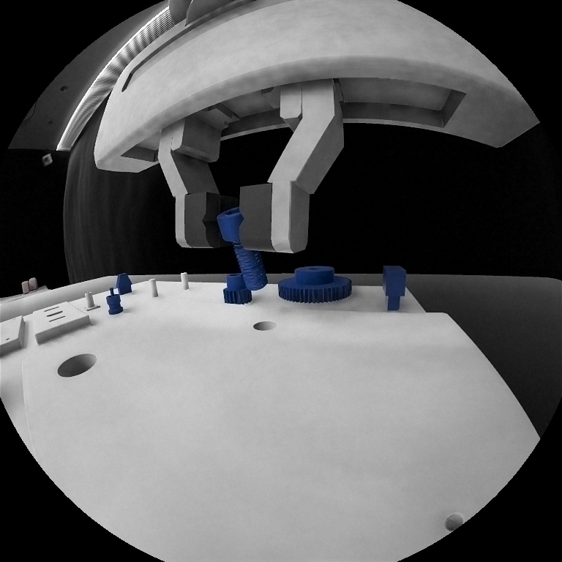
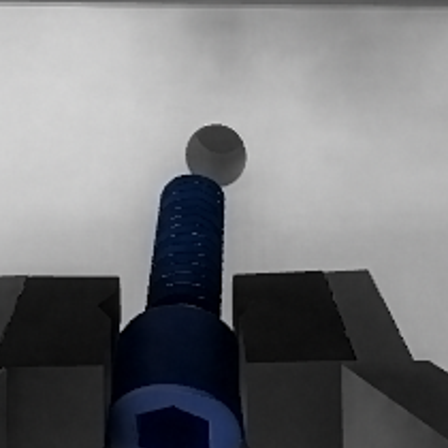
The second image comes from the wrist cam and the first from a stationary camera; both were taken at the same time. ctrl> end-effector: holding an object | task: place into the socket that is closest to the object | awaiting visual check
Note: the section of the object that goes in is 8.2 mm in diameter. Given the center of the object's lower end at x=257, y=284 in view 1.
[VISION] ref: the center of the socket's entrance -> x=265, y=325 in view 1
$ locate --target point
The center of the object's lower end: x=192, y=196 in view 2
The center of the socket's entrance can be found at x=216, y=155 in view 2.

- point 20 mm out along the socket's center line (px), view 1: x=260, y=273
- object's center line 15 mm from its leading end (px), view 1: x=246, y=247
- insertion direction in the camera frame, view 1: [0.06, 0.98, 0.19]
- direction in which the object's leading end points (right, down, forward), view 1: [0.19, 0.83, 0.53]
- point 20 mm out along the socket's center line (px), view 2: x=206, y=213
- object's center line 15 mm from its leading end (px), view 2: x=183, y=304
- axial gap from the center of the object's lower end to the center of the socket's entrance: 16.0 mm
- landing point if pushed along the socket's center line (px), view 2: x=202, y=152
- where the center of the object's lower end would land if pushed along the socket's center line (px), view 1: x=260, y=324

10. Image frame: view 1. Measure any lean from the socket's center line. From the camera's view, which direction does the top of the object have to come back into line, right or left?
Right

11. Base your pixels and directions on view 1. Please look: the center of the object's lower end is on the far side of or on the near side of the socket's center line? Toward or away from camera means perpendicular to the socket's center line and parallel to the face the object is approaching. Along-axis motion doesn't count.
far side

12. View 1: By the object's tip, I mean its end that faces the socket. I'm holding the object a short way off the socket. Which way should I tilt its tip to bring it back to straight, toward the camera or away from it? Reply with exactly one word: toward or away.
toward

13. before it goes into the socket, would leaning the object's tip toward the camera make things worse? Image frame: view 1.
no

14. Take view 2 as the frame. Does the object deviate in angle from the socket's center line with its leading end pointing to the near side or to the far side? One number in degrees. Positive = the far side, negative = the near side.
-23

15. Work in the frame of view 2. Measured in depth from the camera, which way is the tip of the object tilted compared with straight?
Toward the camera
